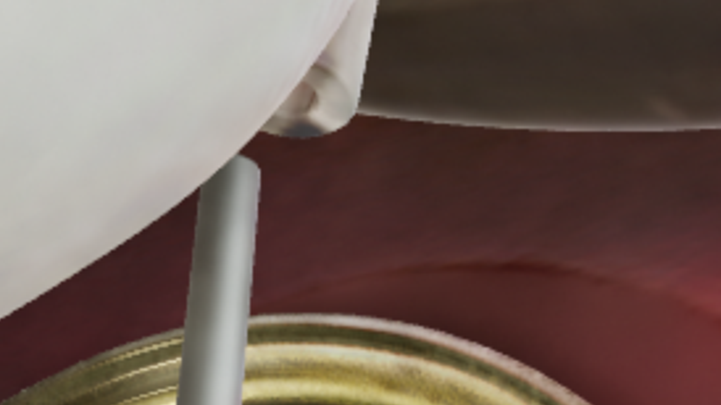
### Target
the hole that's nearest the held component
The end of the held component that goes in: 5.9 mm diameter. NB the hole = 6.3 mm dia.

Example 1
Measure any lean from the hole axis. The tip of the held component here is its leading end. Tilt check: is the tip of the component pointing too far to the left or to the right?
left
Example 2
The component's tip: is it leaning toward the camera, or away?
away
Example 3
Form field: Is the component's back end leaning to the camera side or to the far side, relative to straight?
The back end leans 4° to the camera side.
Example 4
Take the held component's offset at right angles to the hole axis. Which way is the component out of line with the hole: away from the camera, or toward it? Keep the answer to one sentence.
It is out of line toward the camera.
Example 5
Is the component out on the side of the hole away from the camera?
No
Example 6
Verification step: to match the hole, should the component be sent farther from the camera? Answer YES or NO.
YES
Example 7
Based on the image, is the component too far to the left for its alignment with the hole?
Yes
